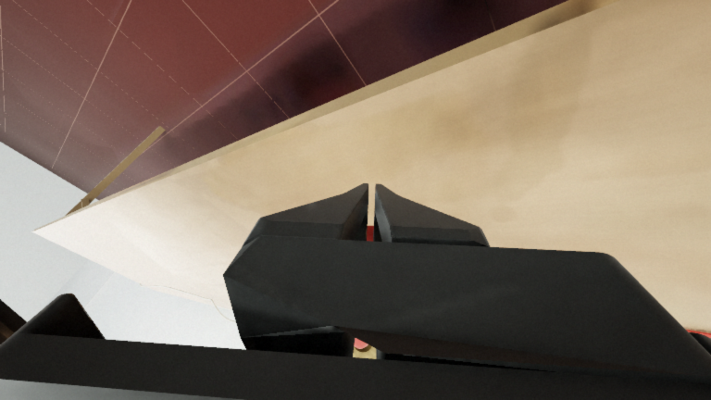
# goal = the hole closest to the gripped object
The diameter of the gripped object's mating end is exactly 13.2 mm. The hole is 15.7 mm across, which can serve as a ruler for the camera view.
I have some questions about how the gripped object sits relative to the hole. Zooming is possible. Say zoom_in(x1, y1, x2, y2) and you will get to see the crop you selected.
zoom_in(310, 300, 410, 400)
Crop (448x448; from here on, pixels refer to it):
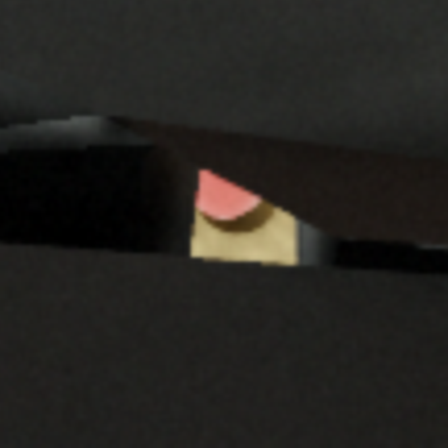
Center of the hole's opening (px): (236,182)
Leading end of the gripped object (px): (224,181)
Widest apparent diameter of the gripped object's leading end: 82 px
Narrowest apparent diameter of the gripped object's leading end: 79 px
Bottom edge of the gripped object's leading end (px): (225,222)
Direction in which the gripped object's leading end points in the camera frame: [-0.04, 0.78, 0.62]

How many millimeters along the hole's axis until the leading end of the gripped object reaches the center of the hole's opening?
Unclear when looking along the axis: about 10 to 36 mm. A side view would settle it.
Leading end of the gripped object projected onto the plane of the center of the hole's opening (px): (218,211)

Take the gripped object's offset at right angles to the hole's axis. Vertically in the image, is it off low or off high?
Low

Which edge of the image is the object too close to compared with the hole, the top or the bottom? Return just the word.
bottom

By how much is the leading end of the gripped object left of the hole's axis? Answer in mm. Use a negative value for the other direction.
3.1

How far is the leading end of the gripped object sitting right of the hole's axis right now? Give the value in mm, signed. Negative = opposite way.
-3.1

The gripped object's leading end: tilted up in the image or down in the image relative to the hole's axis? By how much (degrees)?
Unclear from this view: probably between 7 deg down and 81 deg down. I'd look again from closer, or from another side.

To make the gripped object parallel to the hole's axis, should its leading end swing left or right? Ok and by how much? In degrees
Unclear from this view: somewhere between 30 deg left and 43 deg right. A closer look or another angle would help.
